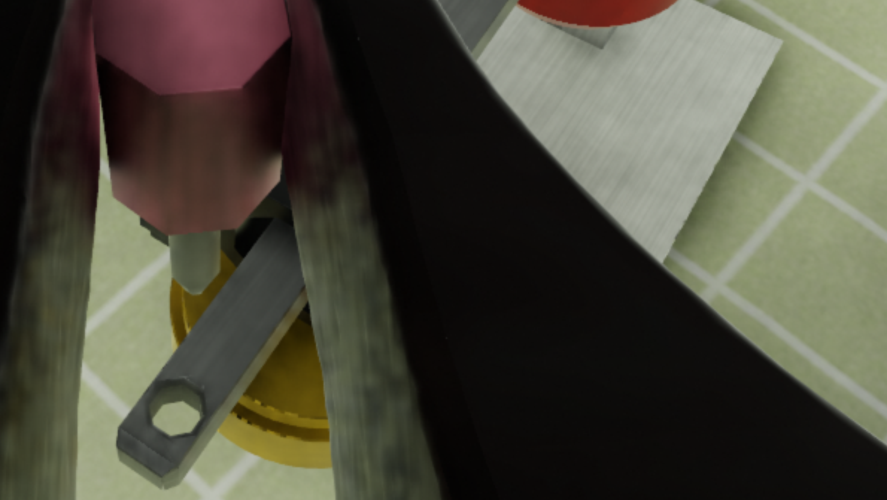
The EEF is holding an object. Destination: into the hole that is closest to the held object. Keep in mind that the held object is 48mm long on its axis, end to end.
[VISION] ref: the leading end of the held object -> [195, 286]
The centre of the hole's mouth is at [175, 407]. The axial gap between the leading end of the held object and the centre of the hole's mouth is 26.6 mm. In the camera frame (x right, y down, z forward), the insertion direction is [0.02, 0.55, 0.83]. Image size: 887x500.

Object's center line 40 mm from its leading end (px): [191, 71]
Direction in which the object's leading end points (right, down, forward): [0.02, 0.54, 0.84]
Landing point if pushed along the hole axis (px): [197, 382]
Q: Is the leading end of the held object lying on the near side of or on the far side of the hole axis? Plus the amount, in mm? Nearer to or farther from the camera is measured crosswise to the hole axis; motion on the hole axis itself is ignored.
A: Far side, 3.3 mm
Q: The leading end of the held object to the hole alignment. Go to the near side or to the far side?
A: Near side
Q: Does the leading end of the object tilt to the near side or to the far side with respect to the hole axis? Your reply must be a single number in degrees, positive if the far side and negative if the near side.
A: 1
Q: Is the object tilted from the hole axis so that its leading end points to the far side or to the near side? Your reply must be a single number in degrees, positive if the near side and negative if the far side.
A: -1
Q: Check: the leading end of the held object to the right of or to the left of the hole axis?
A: Right
